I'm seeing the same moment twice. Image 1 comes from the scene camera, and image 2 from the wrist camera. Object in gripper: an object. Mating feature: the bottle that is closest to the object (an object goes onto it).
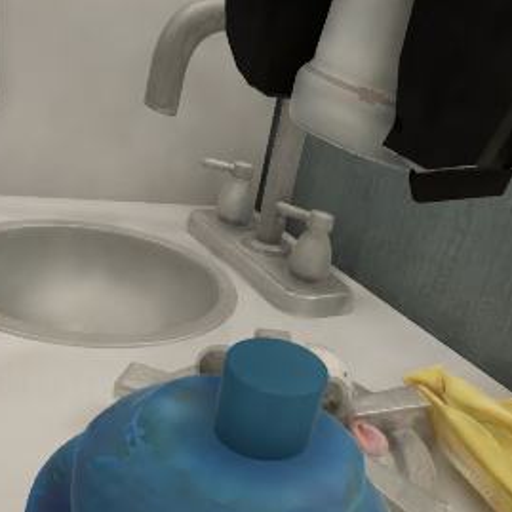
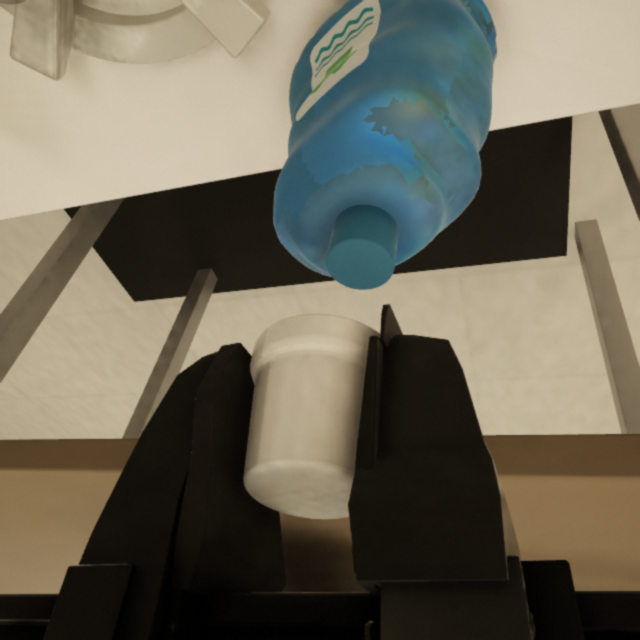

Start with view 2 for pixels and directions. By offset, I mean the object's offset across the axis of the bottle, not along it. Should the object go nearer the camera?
No

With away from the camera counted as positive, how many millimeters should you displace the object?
7.3 mm
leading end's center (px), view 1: (380, 144)
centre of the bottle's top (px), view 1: (279, 362)
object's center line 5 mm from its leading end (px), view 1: (393, 105)
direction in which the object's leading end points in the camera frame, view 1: [-0.31, 0.82, 0.48]
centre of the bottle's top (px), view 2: (359, 266)
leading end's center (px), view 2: (325, 360)
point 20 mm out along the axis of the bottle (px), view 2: (348, 334)
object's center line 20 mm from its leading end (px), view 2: (311, 468)
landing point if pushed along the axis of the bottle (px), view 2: (349, 238)
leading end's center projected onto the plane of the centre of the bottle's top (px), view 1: (319, 353)
